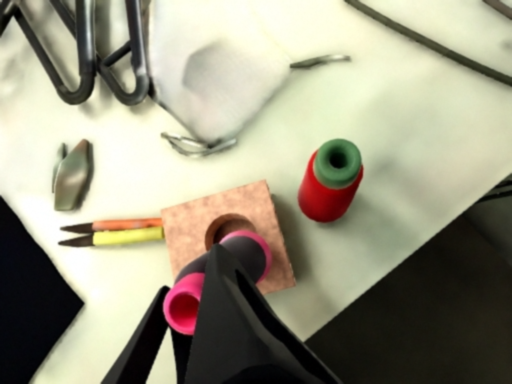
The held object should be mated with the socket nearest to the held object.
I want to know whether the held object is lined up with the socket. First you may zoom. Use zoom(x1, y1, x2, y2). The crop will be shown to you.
zoom(100, 110, 330, 340)
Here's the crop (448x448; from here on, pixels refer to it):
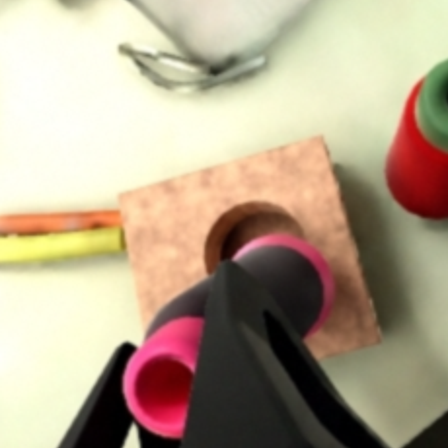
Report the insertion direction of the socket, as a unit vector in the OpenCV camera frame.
[0.12, 0.24, 0.96]
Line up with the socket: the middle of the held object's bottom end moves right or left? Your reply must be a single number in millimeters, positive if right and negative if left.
-12.7
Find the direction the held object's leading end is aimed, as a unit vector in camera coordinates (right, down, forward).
[0.17, 0.02, 0.99]
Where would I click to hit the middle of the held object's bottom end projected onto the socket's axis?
(246, 247)
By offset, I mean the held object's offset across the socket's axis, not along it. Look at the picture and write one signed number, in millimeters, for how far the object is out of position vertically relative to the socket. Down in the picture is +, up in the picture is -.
+15.1 mm
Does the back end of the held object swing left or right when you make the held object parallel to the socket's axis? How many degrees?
Right, 3 degrees
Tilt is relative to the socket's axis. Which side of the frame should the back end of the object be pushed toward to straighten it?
Right
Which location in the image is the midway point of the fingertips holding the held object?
(190, 316)
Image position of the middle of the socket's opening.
(255, 251)
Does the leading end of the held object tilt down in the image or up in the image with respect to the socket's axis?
Up
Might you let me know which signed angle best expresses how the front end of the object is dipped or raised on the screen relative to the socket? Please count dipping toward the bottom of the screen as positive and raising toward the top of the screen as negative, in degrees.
-12°
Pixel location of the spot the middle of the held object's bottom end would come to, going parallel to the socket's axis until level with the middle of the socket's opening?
(286, 290)
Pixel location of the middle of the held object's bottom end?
(279, 288)
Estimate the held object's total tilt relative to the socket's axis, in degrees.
13 degrees
